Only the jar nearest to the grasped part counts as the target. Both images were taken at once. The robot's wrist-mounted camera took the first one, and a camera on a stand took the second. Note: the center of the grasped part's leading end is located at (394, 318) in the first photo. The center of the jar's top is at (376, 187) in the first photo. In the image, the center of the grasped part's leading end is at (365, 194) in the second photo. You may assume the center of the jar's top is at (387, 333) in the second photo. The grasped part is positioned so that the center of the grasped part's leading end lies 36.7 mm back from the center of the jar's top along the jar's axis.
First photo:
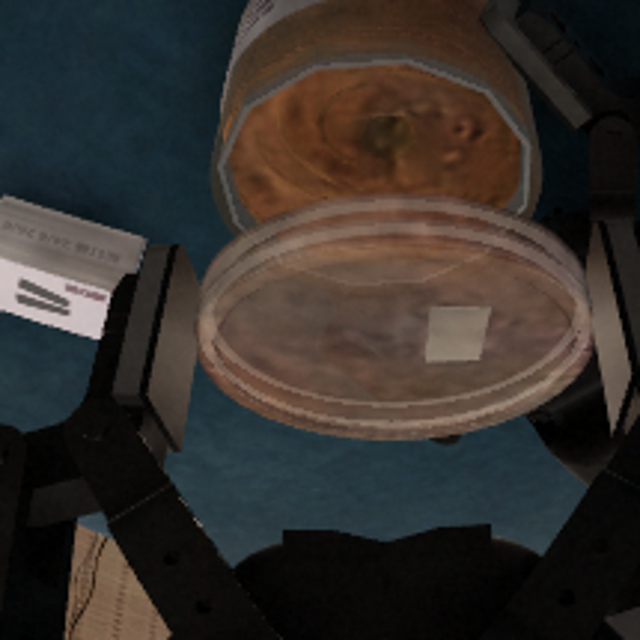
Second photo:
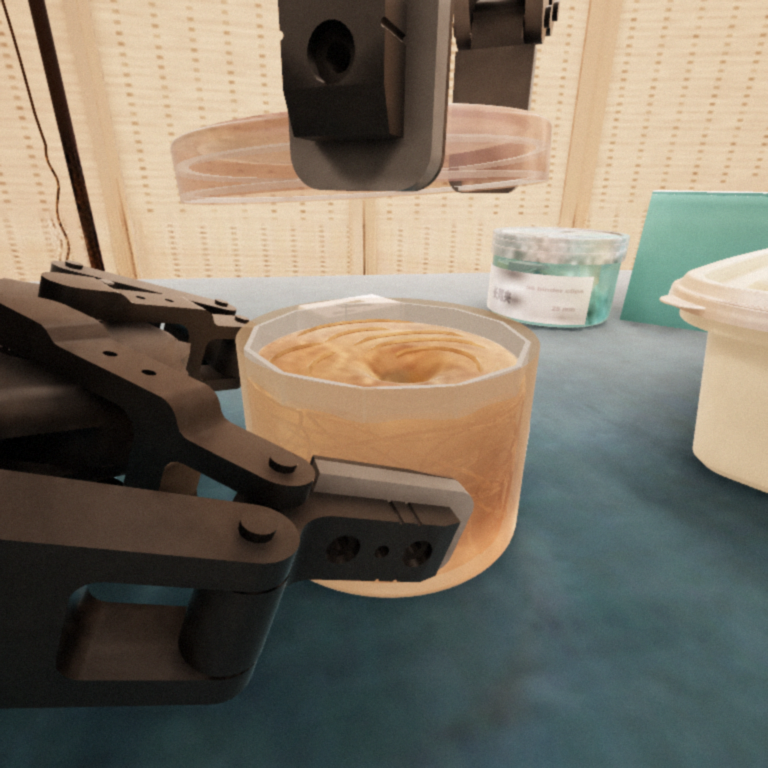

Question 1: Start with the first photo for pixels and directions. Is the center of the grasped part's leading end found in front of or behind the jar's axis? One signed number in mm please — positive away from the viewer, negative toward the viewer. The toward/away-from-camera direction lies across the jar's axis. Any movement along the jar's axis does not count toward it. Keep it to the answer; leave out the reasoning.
5.0
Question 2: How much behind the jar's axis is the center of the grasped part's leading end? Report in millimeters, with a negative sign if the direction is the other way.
5.0
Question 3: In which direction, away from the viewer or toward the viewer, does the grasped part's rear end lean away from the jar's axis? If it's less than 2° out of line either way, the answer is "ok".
away
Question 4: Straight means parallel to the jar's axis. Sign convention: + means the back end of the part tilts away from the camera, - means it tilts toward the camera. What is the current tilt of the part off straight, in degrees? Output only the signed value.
+5
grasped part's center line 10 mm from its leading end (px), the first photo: (395, 357)
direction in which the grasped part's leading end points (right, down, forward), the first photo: [0.01, -0.70, 0.71]
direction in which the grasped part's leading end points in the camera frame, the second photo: [0.06, 0.93, 0.36]
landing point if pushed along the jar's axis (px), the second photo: (365, 334)
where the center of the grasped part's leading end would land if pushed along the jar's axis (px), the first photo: (391, 201)
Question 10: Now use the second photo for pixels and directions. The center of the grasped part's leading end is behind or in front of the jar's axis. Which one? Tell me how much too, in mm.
in front, 1.2 mm
